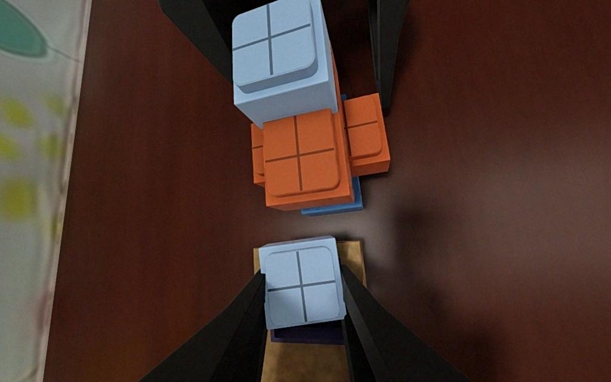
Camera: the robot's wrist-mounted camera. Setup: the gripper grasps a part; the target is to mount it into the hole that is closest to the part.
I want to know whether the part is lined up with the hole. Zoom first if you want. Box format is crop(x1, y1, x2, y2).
crop(170, 132, 420, 382)
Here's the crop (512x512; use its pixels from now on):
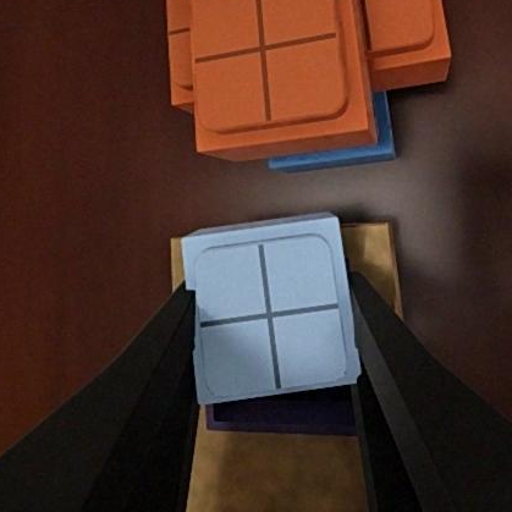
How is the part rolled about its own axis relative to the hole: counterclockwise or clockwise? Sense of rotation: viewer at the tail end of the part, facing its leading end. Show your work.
Across its leading end, its midline runs from (204, 297) to (338, 279)
Matched to the hole, that would run from (204, 294) to (339, 282)
So it's rolled about 3° counterclockwise
Final answer: counterclockwise
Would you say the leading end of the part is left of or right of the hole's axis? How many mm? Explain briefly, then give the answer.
Leading end at (271, 288), hole at (276, 344)
Gap along the axis ≈ 6.5 mm
Pushed straight in, it lands at (279, 284)
Its miss has a component of 2.2 px right
Scale that way ≈ 3.93 px/mm
Offset = 2.2 / 3.93 = 0.6 mm
Final answer: right, 0.6 mm
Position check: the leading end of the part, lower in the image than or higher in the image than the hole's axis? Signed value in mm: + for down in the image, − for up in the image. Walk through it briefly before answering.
Leading end at (271, 288), hole at (276, 344)
Gap along the axis ≈ 6.5 mm
Pushed straight in, it lands at (279, 284)
Its miss has a component of 60.5 px up in the image
Scale that way ≈ 4.31 px/mm
Offset = 60.5 / 4.31 = 14.0 mm
Final answer: -14.0
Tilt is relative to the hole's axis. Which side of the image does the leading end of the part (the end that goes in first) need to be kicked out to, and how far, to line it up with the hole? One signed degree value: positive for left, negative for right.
-16°
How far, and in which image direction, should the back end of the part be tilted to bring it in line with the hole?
16° to the left
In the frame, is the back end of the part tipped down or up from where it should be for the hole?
down
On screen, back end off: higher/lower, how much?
Lower, 2°
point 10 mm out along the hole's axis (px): (264, 356)
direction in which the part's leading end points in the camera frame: [0.01, 0.14, 0.99]
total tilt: 16°
